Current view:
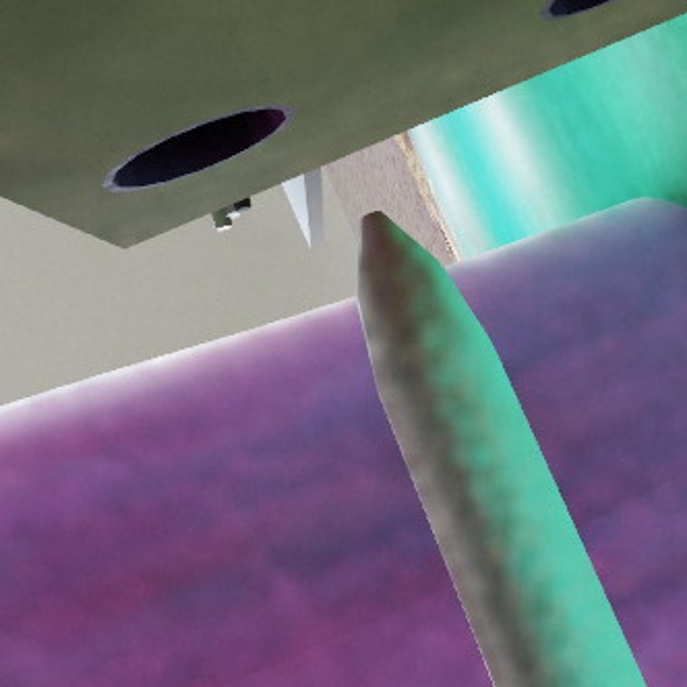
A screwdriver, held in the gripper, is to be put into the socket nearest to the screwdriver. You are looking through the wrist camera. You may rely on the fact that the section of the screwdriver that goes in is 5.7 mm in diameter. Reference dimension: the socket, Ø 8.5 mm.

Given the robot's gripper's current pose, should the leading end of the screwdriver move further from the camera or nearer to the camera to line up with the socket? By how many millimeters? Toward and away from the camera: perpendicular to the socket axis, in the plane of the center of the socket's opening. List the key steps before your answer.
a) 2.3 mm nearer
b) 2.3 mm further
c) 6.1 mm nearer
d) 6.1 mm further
Leading end at x=370, y=216, socket at x=201, y=149
Gap along the axis ≈ 5.9 mm
Pushed straight in, it lands at x=324, y=109
Its miss has a component of 10.7 px further from the camera
Scale that way ≈ 4.56 px/mm
Offset = 10.7 / 4.56 = 2.3 mm
Answer: a
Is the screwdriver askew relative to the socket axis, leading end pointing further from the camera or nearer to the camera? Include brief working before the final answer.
If it were straight, the screwdriver would be seen about 84° from end-on
It's seen about 71° from end-on
Its back end leans 84 - 71 = 13° nearer to the camera, so its leading end points further from the camera
Answer: Further
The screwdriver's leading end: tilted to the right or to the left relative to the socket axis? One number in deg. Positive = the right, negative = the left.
2
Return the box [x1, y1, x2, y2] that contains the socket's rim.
[113, 109, 285, 187]
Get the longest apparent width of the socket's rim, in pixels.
184
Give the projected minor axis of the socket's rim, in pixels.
41
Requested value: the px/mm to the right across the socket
21.5
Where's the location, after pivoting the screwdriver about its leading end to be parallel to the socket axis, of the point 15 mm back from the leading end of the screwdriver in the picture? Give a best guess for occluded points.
x=498, y=507
